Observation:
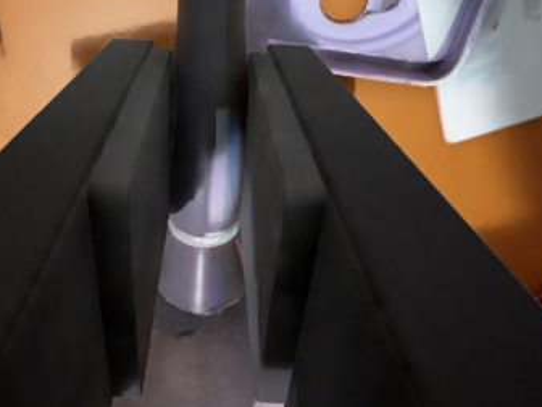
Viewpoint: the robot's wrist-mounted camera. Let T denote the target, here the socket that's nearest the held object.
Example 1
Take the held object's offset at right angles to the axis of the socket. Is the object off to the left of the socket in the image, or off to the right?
It's off to the right.
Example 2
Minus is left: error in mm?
5 mm
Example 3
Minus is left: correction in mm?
-5 mm
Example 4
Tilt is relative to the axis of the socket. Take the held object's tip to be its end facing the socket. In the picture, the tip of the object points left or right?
left
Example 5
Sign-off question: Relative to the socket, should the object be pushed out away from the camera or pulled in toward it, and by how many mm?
Out away from the camera, 4 mm
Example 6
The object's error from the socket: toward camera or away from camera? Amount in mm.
Toward camera, 4 mm.
